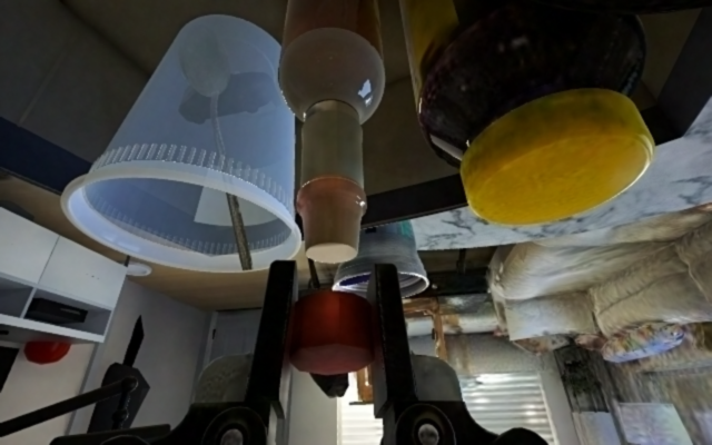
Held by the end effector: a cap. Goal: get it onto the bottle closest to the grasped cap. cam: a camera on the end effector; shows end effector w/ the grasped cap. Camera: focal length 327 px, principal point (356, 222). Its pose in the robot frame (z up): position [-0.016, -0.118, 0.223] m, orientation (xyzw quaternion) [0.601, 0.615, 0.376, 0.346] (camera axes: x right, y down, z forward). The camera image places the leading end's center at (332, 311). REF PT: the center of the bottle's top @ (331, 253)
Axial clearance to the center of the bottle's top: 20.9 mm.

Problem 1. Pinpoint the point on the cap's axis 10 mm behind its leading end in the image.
(331, 344)
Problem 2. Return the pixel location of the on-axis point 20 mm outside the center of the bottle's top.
(331, 312)
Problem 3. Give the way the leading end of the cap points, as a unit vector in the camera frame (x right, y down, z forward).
[-0.04, -0.74, 0.67]
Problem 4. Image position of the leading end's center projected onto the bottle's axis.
(331, 314)
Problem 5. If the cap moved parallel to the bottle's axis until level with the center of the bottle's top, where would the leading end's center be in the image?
(332, 248)
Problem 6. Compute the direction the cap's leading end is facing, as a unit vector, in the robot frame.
[0.23, -0.01, -0.97]
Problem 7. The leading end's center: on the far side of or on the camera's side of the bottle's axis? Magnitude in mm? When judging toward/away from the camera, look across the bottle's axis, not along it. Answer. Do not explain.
4.7 mm to the camera's side
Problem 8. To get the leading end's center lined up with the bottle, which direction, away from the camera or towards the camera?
away
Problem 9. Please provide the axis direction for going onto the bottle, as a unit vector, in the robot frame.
[0.00, 0.00, -1.00]
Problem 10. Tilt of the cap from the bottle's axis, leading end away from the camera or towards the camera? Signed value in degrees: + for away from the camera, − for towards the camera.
+13
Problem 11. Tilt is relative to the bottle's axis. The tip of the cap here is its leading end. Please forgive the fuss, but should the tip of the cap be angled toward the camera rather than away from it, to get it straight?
Yes
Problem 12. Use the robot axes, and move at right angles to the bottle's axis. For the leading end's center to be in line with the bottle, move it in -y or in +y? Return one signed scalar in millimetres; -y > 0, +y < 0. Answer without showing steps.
+0.4
